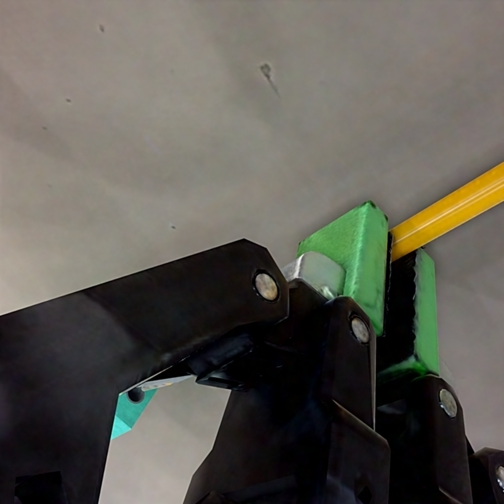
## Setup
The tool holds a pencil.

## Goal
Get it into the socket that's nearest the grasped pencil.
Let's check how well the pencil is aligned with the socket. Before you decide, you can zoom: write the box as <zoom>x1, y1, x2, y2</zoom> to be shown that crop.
<zoom>90, 340, 190, 440</zoom>
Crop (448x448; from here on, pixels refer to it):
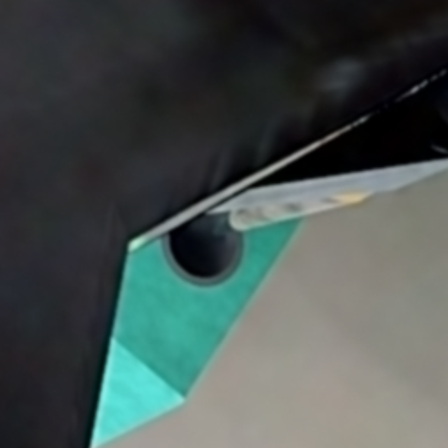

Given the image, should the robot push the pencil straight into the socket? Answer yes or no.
No. Swing the pencil's rear end 4° toward the camera, pivoting on its leading end. Then guide it straight in.
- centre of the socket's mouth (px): [202, 241]
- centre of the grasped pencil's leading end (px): [215, 232]
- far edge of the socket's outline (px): [231, 224]
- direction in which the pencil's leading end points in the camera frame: [-0.64, 0.45, 0.62]
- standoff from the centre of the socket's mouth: 0.003 m
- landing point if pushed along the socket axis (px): [199, 242]
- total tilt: 4°
